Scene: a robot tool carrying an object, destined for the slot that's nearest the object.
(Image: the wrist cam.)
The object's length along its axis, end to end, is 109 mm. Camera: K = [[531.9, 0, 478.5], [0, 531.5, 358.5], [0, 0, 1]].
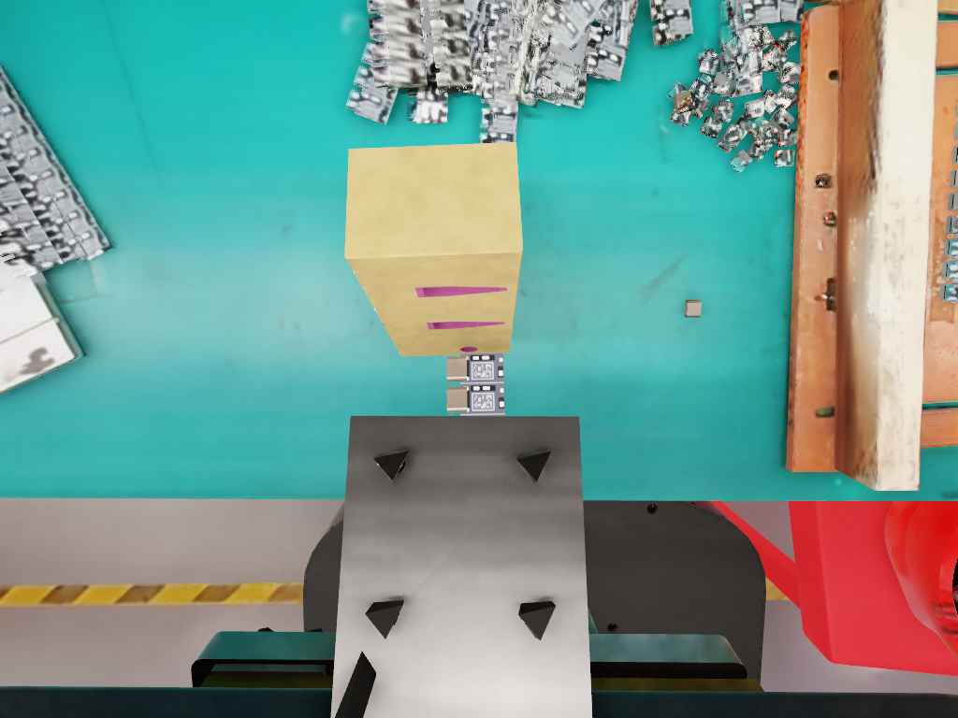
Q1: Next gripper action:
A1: Move the object 2.9 mm to the left and 1.8 mm away from the viewer. Then slide it straight in.
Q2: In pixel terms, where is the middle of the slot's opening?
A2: (465, 324)
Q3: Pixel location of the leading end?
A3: (475, 353)
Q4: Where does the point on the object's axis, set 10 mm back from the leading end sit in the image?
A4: (475, 381)
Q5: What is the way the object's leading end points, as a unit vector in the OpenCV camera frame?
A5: [-0.03, -0.96, 0.28]
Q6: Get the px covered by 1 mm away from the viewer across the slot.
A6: 0.9
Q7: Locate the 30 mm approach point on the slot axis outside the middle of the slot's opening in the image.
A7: (468, 406)
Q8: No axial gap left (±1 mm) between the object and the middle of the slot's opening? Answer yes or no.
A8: No
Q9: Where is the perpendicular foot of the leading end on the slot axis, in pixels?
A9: (466, 355)
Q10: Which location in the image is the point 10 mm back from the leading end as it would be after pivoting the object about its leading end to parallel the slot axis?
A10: (476, 381)
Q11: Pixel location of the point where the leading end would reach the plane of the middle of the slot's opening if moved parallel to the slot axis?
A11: (474, 322)
